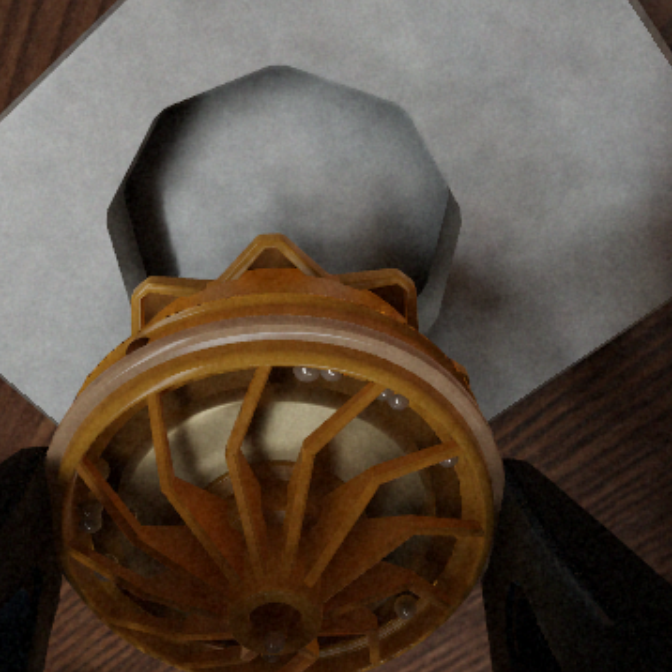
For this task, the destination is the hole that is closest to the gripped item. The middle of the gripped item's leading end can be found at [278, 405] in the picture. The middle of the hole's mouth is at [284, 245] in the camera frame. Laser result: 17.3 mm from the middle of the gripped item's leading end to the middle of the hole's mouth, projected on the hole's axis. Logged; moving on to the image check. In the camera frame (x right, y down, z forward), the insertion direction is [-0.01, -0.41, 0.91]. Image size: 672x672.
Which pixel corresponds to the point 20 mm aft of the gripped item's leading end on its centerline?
[274, 507]
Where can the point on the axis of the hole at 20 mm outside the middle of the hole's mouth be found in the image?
[280, 305]
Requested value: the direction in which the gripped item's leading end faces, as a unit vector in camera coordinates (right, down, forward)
[-0.02, -0.45, 0.89]
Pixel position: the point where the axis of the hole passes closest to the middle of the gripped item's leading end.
[280, 295]
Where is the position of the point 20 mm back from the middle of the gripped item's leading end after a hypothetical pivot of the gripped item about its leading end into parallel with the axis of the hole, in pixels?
[272, 501]
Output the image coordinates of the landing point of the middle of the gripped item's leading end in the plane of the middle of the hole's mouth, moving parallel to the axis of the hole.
[282, 344]
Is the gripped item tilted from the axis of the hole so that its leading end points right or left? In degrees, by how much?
0.8° left
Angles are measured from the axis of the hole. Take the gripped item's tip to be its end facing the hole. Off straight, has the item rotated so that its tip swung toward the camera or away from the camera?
Toward the camera
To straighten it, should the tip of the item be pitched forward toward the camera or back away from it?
The tip should be pitched back away from the camera.
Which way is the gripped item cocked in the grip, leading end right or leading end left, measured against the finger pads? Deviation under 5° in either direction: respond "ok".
ok
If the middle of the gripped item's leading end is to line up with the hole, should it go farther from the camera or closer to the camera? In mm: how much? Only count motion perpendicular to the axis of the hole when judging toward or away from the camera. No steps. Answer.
16.3 mm closer
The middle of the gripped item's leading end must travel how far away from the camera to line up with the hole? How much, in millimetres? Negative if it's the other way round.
-16.3
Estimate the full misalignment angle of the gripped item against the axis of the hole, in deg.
2.7
